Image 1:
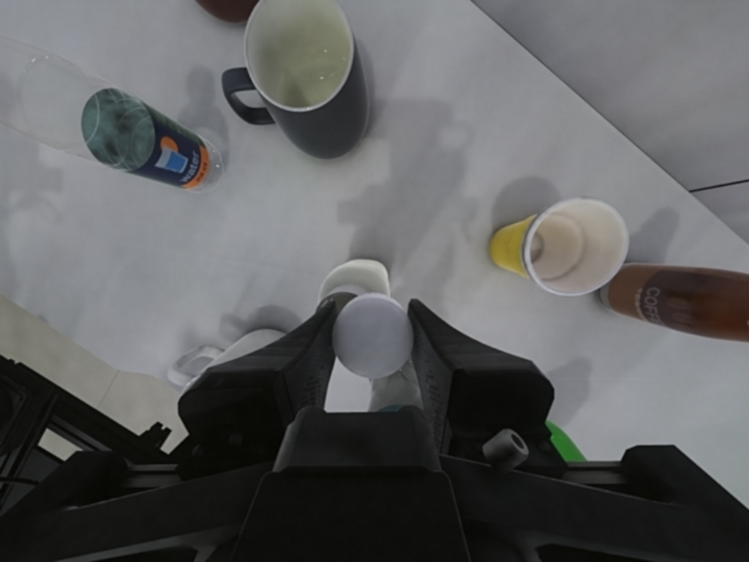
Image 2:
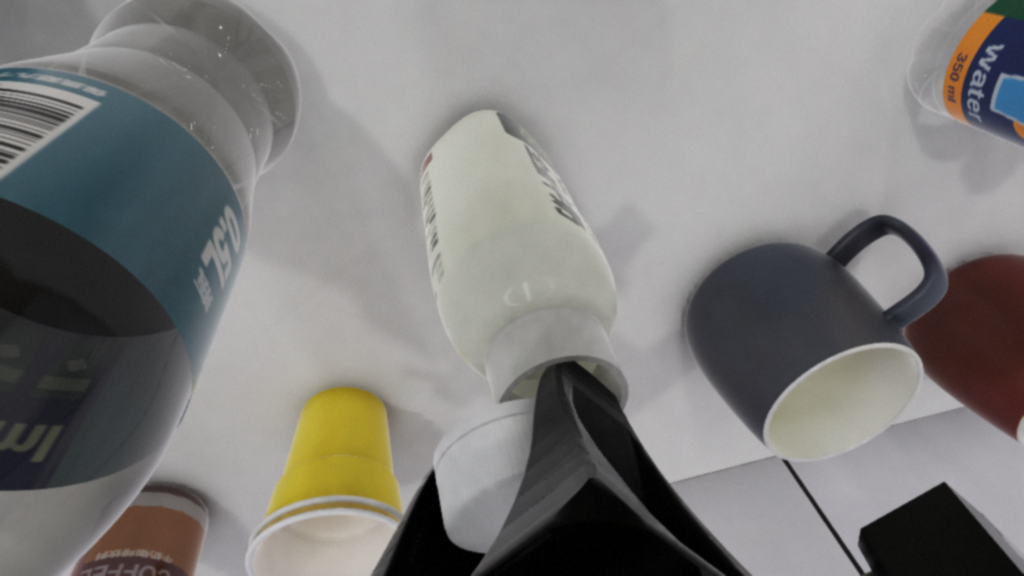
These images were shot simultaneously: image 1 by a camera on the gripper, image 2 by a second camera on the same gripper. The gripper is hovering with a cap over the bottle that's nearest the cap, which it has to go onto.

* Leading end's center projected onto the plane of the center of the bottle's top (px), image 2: (509, 439)
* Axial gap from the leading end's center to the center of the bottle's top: 3 mm
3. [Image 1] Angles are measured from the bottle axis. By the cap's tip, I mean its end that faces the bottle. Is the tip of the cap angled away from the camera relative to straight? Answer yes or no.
yes
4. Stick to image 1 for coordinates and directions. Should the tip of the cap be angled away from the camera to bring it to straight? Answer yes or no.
no
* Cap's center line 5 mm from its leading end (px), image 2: (516, 466)
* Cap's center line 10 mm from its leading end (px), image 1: (373, 334)
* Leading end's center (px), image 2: (511, 448)
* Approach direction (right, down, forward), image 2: [-0.18, -0.58, 0.80]
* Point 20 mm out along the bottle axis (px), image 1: (336, 335)
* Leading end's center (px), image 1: (373, 328)
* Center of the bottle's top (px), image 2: (563, 406)
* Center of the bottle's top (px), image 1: (344, 321)
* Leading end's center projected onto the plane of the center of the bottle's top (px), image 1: (373, 326)
